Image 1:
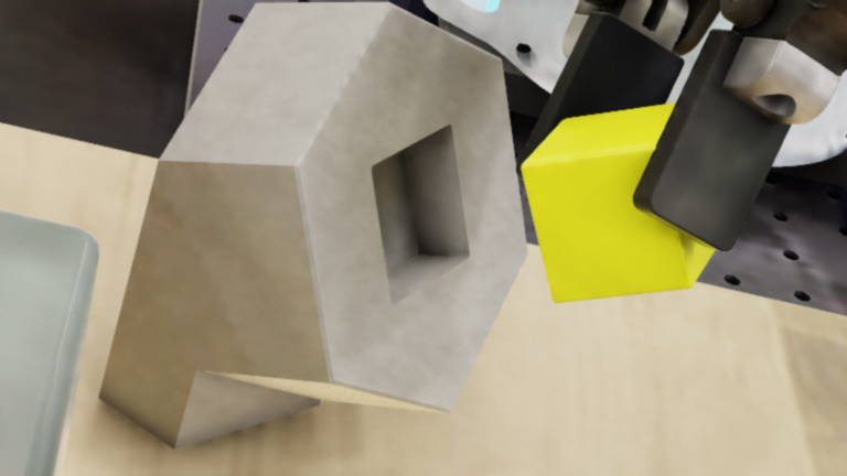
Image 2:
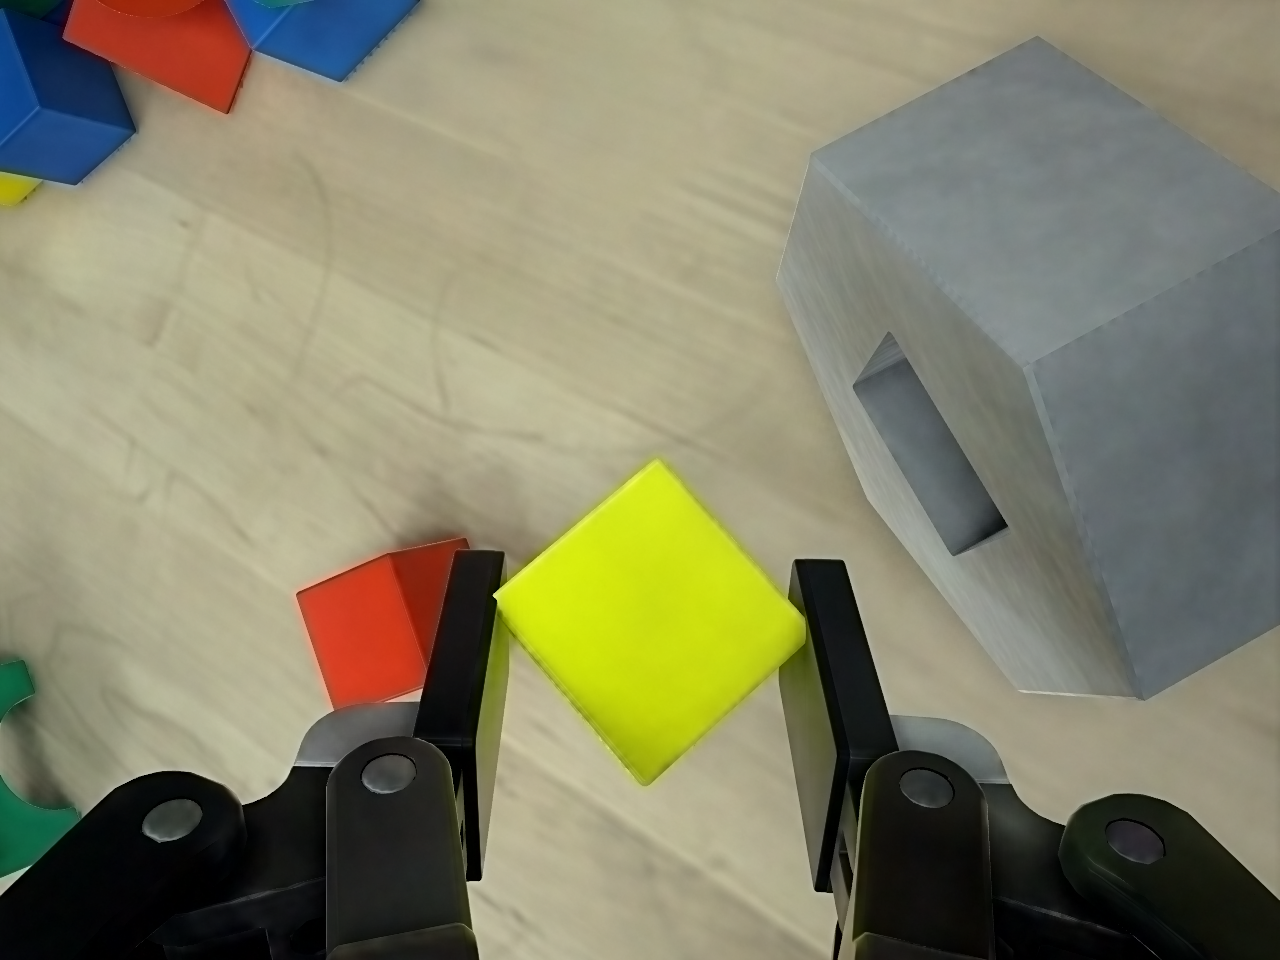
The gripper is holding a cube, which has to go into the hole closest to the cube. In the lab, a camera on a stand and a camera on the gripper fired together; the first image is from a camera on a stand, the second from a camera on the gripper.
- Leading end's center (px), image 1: (557, 209)
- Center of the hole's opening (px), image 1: (422, 213)
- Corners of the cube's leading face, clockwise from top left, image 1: (562, 117), (593, 251), (552, 305), (518, 165)
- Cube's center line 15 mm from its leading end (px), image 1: (628, 200)
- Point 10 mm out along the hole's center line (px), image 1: (462, 215)
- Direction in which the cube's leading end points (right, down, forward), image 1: [-0.91, 0.11, 0.39]
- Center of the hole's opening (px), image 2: (923, 452)
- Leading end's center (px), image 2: (724, 561)
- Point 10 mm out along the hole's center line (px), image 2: (862, 485)
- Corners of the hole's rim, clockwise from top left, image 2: (889, 329), (1012, 533), (952, 557), (851, 387)
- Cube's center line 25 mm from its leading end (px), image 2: (587, 681)
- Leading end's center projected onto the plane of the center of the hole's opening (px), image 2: (928, 451)
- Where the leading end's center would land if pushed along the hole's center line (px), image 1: (421, 203)

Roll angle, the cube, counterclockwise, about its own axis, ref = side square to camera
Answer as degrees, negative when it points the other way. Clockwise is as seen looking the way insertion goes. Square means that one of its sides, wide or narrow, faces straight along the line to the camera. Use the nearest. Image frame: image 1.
+17

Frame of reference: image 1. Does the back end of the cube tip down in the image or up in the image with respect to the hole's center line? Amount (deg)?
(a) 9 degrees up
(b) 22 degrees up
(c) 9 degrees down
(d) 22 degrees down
a

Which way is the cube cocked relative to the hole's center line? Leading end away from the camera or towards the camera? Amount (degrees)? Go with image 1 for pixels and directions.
Towards, 10 degrees

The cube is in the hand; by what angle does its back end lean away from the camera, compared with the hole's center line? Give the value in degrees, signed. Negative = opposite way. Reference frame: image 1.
+10

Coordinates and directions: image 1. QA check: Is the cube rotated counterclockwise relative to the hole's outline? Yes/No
Yes

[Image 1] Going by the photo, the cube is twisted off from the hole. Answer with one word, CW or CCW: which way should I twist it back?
CW

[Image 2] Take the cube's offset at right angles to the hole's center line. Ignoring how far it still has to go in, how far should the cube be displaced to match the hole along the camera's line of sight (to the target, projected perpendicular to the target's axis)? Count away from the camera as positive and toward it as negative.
+2.1 mm
